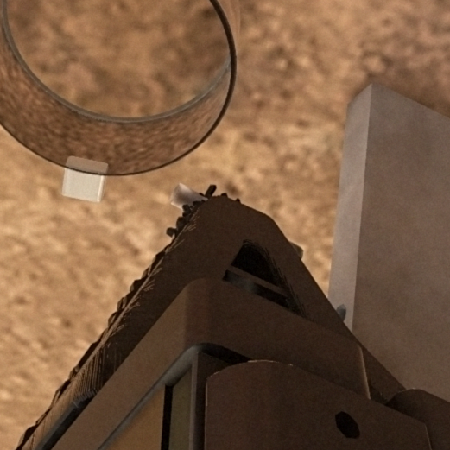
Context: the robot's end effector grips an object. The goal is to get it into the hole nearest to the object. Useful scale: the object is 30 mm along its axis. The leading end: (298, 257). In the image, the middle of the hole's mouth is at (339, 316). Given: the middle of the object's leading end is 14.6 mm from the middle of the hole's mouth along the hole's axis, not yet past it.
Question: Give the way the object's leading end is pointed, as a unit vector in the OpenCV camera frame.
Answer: [0.85, 0.48, 0.23]
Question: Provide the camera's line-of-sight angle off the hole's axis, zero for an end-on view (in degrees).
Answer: 62.0
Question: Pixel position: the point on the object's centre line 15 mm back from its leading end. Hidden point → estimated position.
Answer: (237, 225)
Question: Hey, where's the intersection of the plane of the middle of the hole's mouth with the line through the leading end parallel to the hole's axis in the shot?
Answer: (357, 282)
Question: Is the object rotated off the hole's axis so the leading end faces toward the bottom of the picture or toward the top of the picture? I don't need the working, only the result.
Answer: Down
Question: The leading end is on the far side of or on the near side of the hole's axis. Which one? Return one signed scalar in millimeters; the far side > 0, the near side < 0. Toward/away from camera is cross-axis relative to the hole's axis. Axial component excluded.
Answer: -2.3
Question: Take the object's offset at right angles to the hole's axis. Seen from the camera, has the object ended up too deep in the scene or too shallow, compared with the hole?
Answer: Too shallow
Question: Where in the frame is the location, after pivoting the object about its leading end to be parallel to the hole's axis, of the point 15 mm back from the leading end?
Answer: (235, 231)
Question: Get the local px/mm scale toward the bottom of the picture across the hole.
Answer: 4.8
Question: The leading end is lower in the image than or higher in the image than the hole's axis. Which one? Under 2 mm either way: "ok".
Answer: Higher
